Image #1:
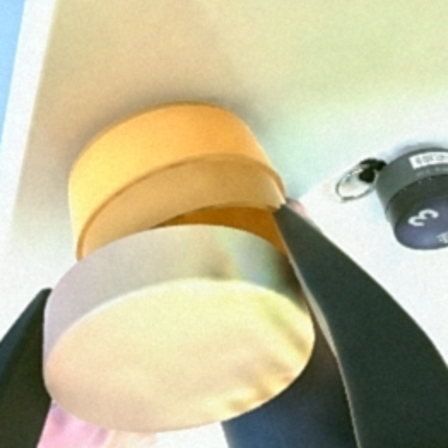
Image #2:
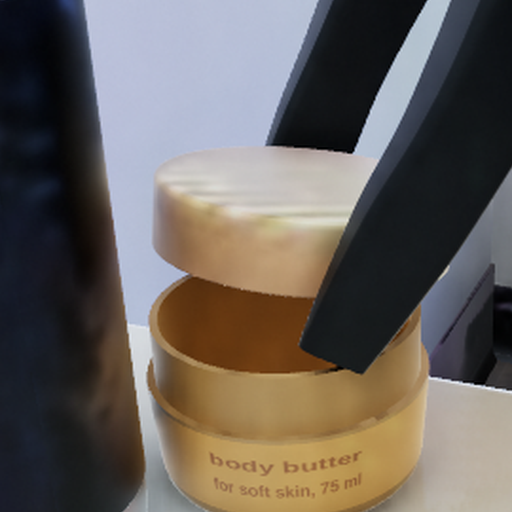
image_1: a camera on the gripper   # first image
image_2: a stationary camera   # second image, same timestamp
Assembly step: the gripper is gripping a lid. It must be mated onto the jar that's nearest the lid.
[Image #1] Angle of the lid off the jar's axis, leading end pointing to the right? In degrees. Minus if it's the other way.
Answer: 8

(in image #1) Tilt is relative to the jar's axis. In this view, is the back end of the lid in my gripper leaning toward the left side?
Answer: Yes

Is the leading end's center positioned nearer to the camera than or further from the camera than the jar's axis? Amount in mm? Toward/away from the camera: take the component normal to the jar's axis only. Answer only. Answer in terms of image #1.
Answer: 5 mm nearer

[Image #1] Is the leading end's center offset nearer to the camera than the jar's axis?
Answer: Yes

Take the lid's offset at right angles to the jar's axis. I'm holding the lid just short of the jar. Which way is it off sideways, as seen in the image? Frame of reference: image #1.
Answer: Left.

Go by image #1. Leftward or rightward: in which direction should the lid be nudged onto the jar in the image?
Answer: Rightward

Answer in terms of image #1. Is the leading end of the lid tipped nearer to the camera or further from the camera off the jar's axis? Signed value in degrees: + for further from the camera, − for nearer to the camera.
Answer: 7

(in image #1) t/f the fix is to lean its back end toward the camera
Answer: false

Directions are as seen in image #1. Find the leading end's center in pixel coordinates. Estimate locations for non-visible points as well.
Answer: [173, 308]

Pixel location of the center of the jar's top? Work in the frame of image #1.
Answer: [199, 271]

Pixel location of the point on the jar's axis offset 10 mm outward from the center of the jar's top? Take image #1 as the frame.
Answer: [210, 301]

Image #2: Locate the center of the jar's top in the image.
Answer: [285, 309]

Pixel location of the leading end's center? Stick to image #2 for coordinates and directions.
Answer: [302, 250]

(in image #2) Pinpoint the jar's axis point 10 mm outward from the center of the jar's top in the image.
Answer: [283, 271]

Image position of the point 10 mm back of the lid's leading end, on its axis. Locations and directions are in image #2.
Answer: [305, 210]

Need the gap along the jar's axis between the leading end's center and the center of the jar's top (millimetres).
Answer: 10

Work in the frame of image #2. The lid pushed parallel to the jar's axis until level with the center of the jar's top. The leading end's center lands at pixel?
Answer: [304, 288]

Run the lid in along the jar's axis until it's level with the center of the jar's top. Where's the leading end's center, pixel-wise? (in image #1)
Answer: [163, 276]
